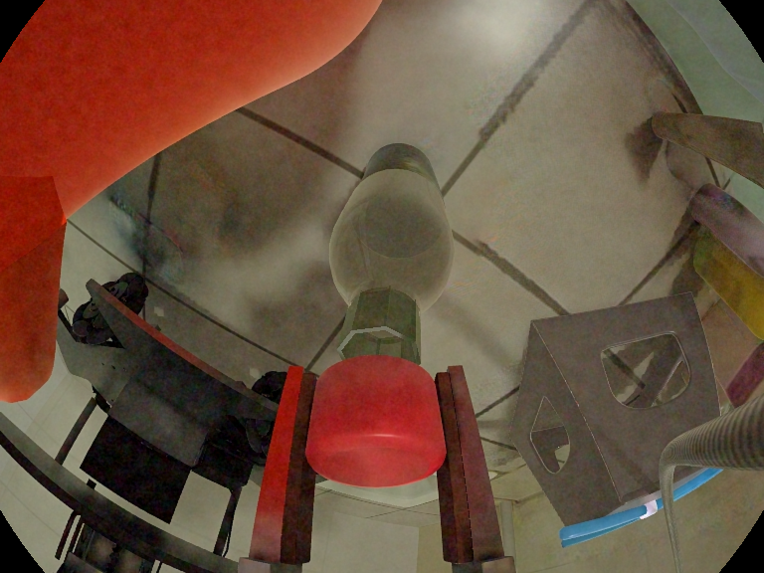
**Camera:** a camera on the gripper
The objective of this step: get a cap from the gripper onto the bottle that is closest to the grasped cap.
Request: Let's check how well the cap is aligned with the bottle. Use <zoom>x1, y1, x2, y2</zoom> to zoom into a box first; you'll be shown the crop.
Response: <zoom>260, 270, 520, 530</zoom>
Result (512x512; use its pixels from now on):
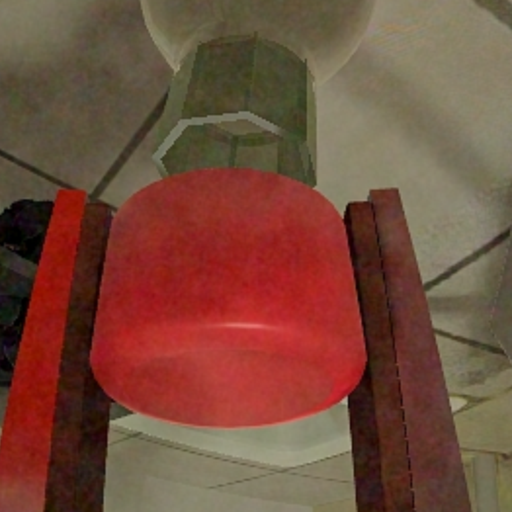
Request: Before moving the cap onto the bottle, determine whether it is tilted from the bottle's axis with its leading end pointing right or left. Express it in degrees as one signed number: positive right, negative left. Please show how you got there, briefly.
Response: Leading end at (227, 237)
20 mm back along its center line: (228, 370)
If it were straight, that would be at (210, 372)
The difference has a component of 17.3 px right
At about 8.76 px/mm, that's 17.3 / 8.76 = 2.0 mm
Its tail end leans asin(2.0 / 20) = 6° that way, so its leading end points left
=> -6
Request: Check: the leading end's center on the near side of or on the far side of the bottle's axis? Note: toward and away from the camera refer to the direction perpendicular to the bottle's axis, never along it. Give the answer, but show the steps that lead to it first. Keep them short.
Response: Leading end at (227, 237), bottle at (234, 171)
Gap along the axis ≈ 14.6 mm
Pushed straight on, it lands at (237, 159)
Its miss has a component of 12.5 px to the near side
Scale that way ≈ 4.35 px/mm
Offset = 12.5 / 4.35 = 2.9 mm
=> Near side
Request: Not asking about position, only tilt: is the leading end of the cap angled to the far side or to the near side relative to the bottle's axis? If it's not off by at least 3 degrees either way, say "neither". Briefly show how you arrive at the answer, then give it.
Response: If it were straight, the cap would be seen about 55° from end-on
It's seen about 53° from end-on
Its tail end leans 55 - 53 = 2° to the near side, so its leading end points to the far side
=> neither
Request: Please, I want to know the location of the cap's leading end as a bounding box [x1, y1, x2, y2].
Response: [115, 158, 340, 295]
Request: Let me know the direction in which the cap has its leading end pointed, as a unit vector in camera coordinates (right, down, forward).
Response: [-0.02, -0.55, 0.84]
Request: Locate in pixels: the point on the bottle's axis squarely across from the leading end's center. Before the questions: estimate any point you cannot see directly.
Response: (224, 248)
